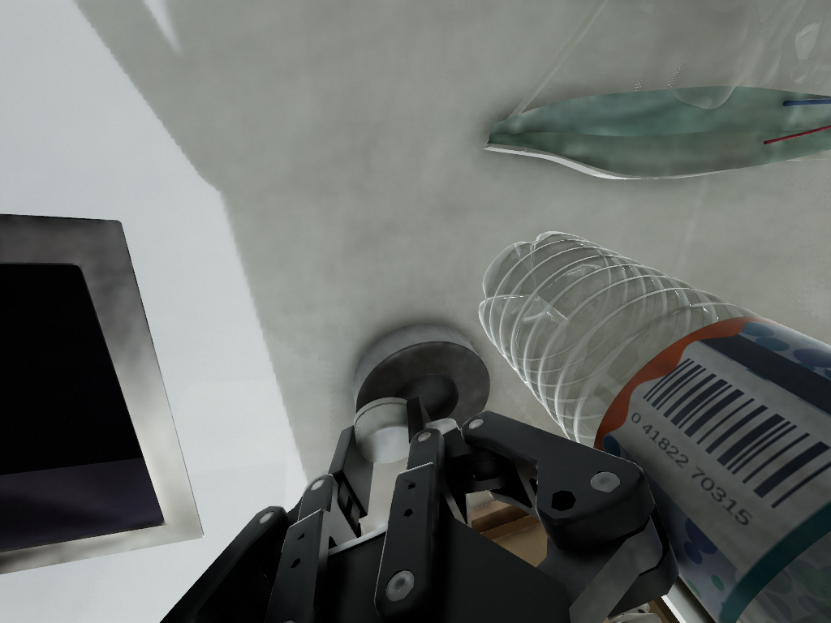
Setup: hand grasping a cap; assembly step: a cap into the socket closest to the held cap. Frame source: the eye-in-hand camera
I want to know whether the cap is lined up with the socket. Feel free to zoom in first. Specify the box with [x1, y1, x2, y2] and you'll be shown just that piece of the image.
[300, 300, 540, 540]
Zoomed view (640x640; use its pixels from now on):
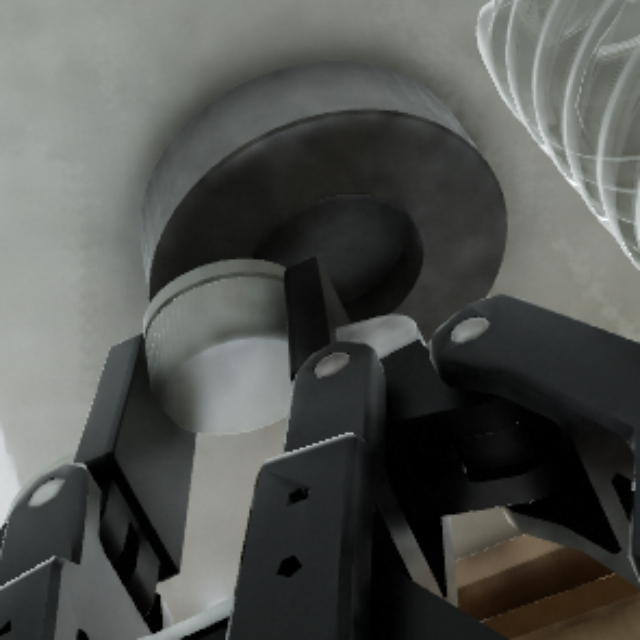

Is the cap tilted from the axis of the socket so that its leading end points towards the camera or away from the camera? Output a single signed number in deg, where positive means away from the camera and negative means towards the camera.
-9

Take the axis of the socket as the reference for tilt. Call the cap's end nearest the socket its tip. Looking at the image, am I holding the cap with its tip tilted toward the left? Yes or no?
No

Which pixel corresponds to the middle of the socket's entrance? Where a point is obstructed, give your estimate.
[336, 270]

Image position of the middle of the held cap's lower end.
[228, 315]

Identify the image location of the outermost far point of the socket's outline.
[354, 334]

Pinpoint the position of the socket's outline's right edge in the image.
[422, 239]

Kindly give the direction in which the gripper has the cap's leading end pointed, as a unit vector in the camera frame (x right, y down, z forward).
[-0.21, -0.58, 0.79]

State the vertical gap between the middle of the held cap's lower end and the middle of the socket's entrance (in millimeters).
5.6

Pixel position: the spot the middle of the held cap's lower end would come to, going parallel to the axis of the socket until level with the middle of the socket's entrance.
[222, 294]

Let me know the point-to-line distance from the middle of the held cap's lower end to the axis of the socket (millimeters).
21.9
